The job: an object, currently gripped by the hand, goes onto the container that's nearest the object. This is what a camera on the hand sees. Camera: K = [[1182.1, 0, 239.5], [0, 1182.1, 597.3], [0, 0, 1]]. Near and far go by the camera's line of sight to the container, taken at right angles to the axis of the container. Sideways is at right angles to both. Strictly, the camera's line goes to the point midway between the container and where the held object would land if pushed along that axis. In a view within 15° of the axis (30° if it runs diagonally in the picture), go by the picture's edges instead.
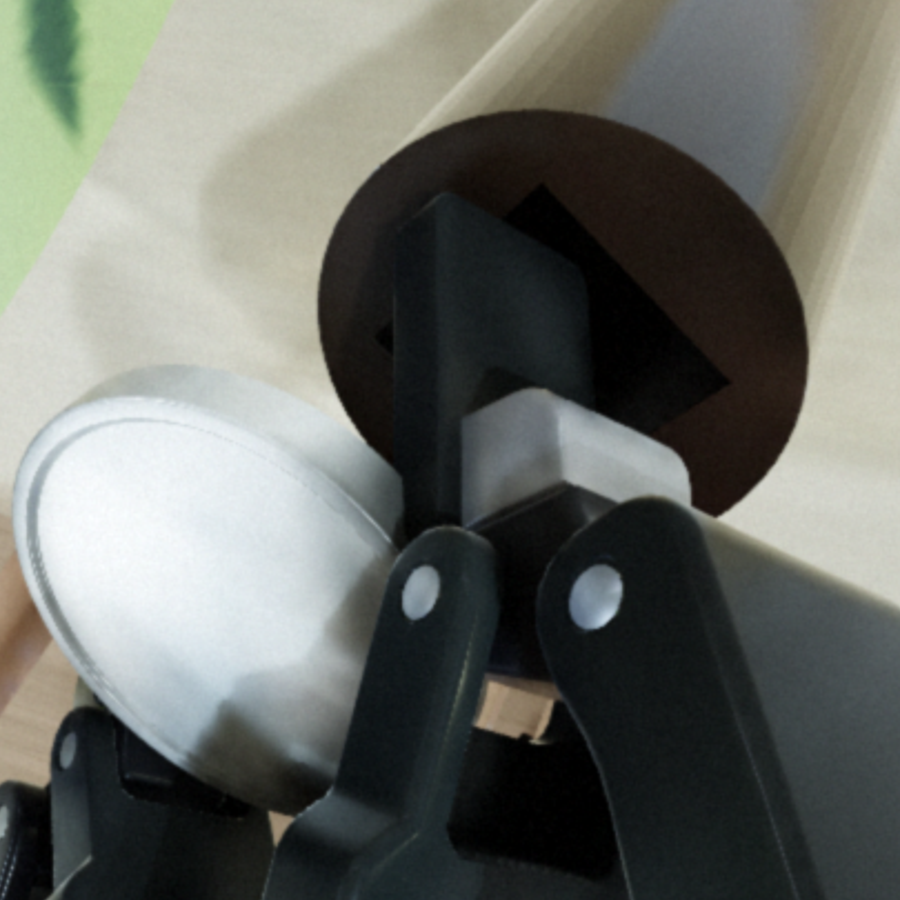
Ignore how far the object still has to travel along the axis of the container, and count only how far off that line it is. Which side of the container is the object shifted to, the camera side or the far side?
The far side, 24 mm.
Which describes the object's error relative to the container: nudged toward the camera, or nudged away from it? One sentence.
It's nudged away from the camera.
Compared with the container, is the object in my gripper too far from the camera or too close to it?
It's too far from the camera.
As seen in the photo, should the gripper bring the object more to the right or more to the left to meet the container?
It should bring it more to the right.
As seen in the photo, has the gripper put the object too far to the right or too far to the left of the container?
It has put it too far to the left.
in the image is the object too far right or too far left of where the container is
too far left
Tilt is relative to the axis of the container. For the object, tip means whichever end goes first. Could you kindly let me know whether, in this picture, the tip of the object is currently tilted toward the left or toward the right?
The tip is tilted toward the right.
